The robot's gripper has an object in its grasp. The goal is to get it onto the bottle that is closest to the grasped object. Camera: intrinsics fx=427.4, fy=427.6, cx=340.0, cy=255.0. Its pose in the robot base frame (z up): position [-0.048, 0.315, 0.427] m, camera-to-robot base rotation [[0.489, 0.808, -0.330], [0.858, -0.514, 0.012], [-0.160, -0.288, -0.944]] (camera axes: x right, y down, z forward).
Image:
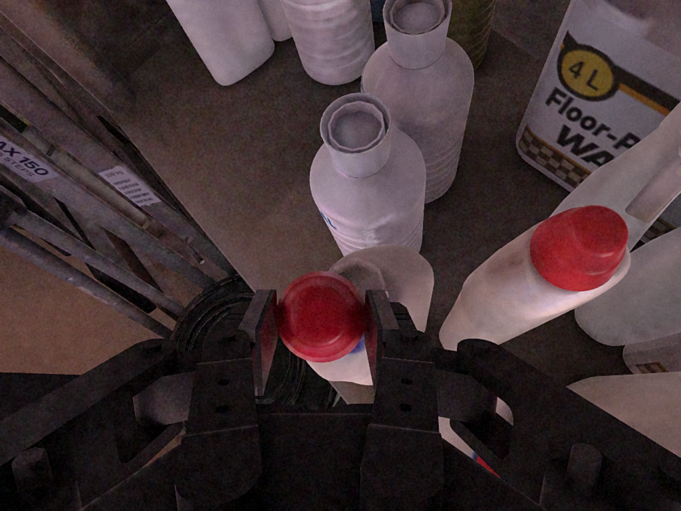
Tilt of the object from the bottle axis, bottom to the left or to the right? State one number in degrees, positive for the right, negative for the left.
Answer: -9.8
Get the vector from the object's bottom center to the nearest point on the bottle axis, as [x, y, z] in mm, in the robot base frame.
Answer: [-6.4, 16.0, 0.0]
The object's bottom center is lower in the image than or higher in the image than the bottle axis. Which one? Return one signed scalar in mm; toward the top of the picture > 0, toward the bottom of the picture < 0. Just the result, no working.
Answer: -14
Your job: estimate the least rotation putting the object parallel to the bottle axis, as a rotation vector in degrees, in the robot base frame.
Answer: [4, -13, 0]
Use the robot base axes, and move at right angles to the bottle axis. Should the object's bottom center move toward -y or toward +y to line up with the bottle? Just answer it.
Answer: +y
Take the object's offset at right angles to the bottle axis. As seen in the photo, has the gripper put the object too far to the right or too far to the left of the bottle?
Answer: It has put it too far to the left.
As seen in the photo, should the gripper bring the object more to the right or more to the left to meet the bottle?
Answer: It should bring it more to the right.
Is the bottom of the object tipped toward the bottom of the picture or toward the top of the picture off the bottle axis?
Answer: up
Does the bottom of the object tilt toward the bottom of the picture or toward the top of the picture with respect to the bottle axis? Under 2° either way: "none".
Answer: up
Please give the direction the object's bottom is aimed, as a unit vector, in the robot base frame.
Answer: [-0.22, -0.07, -0.97]
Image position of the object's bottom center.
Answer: x=321, y=316
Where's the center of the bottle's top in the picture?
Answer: x=352, y=288
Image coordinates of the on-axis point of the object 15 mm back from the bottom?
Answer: x=320, y=316
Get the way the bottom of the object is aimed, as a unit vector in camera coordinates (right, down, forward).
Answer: [-0.01, 0.14, 0.99]
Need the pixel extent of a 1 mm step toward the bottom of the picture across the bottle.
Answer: 2.3
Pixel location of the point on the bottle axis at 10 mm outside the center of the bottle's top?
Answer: x=349, y=283
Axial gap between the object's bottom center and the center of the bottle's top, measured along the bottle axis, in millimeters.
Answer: Can't tell exactly when looking along the axis: roughly 1 to 20 mm. A side view would settle it.
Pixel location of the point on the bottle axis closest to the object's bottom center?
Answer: x=348, y=281
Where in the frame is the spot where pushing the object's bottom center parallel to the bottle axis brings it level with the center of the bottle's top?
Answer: x=327, y=321
